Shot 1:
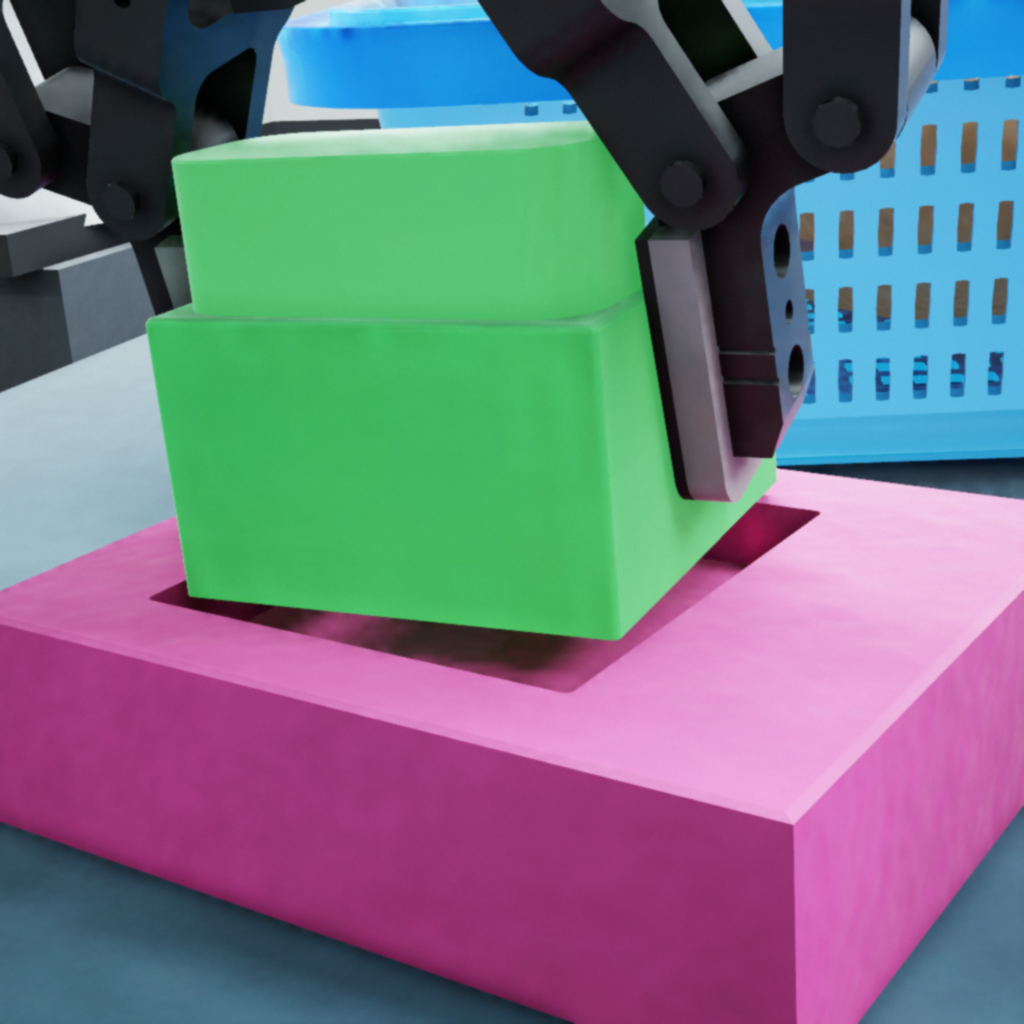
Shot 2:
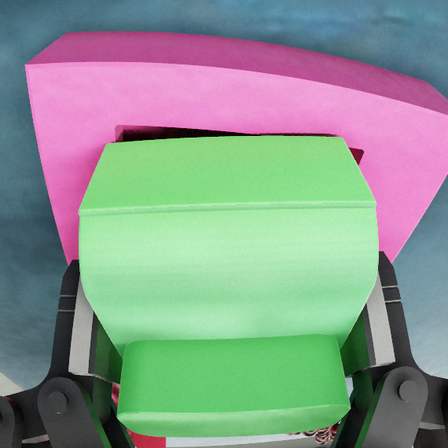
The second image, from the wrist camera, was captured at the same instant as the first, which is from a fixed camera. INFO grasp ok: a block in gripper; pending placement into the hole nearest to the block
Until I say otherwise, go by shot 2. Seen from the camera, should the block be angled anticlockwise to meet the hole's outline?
No

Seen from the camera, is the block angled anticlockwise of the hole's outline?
Yes

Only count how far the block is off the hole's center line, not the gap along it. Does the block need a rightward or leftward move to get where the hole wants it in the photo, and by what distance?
Rightward, 1 mm

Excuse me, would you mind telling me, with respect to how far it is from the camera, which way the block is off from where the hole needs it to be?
Too near the camera
